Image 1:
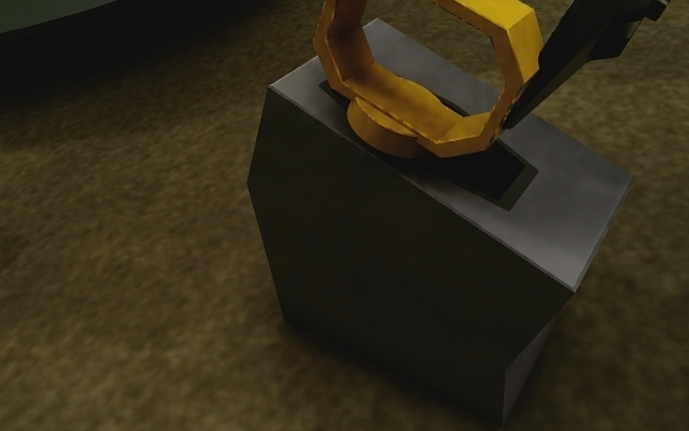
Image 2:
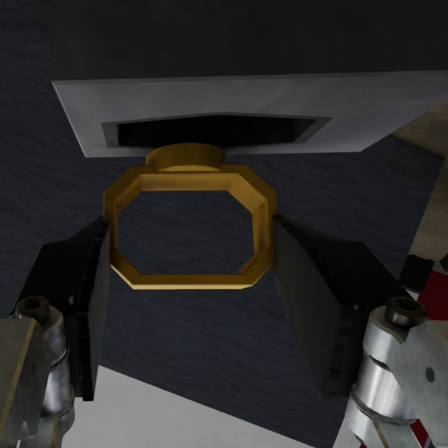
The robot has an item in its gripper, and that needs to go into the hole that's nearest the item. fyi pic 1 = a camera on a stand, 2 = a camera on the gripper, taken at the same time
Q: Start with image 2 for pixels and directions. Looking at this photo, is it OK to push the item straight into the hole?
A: Not yet. Tilt the item's rear end 4 degrees farther from the camera, pivoting on its leading end. Shift the item 0.007 m right and 0.011 m closer to the camera. Then slide it straight in.
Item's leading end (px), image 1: [393, 126]
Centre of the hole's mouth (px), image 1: [428, 128]
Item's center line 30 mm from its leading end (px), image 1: [439, 19]
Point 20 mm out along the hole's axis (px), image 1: [457, 66]
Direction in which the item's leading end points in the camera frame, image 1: [-0.29, 0.69, 0.67]
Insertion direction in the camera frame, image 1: [-0.26, 0.64, 0.72]
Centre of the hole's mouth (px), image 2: [210, 133]
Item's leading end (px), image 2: [185, 157]
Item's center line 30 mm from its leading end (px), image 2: [188, 256]
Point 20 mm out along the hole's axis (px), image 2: [212, 205]
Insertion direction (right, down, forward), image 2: [-0.01, -0.99, 0.13]
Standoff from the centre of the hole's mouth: 0.003 m
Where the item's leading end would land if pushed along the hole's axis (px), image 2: [185, 147]
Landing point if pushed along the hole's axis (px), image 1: [389, 135]
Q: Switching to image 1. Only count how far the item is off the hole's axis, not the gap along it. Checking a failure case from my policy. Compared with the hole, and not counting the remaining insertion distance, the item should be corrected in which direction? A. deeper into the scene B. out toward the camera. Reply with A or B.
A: A
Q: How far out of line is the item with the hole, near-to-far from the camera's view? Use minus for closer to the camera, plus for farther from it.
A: -10 mm
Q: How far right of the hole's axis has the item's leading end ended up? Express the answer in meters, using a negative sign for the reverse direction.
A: -0.009
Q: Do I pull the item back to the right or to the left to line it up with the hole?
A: right
